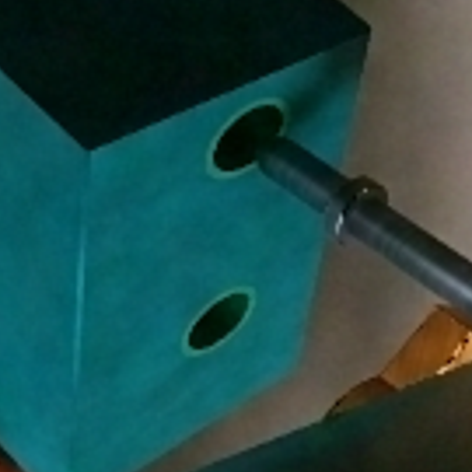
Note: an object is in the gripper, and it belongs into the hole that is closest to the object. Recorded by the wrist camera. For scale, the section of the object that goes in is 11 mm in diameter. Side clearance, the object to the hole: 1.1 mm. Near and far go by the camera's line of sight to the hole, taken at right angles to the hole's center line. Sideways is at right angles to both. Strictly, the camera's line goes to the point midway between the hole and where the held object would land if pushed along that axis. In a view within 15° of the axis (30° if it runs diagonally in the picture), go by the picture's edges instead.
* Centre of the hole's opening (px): (248, 138)
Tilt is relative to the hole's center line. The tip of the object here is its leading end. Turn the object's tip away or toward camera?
toward
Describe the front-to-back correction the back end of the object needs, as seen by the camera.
Leaning away from the camera
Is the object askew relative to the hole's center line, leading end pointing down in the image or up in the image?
Down
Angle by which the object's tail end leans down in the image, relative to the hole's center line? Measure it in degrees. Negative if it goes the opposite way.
-6
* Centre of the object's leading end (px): (265, 148)
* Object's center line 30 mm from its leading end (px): (401, 242)
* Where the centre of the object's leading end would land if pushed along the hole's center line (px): (259, 143)
